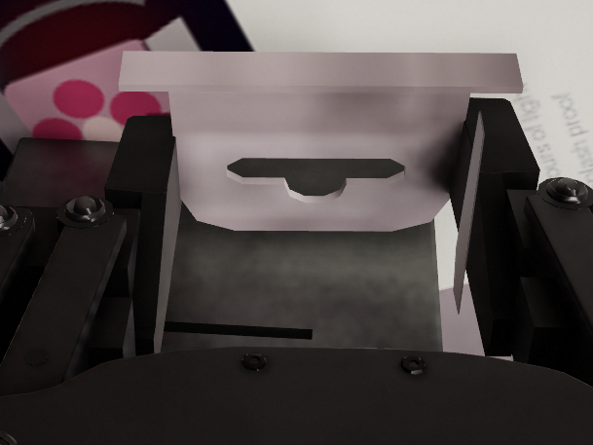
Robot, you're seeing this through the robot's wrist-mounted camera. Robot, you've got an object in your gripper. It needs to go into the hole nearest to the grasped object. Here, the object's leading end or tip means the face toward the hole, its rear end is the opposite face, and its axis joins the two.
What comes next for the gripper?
Tilt the object's rear end 7.2° away from the viewer, pivoting on its leading end. Roll it 3.5° clockwise, as seen from its rear end. Move the object 21.1 mm to the left and 13.4 mm toward the viewer. Then slide it straight in.
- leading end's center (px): [313, 227]
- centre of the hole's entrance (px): [174, 326]
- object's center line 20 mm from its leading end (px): [317, 138]
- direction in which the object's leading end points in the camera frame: [0.00, 0.67, 0.74]
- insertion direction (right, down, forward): [-0.01, 0.76, 0.65]
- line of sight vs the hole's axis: 40.7°
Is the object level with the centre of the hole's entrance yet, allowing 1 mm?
no
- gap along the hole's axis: 6.8 mm
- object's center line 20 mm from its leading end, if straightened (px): [317, 125]
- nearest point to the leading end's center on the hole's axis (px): [171, 295]
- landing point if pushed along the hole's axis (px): [311, 258]
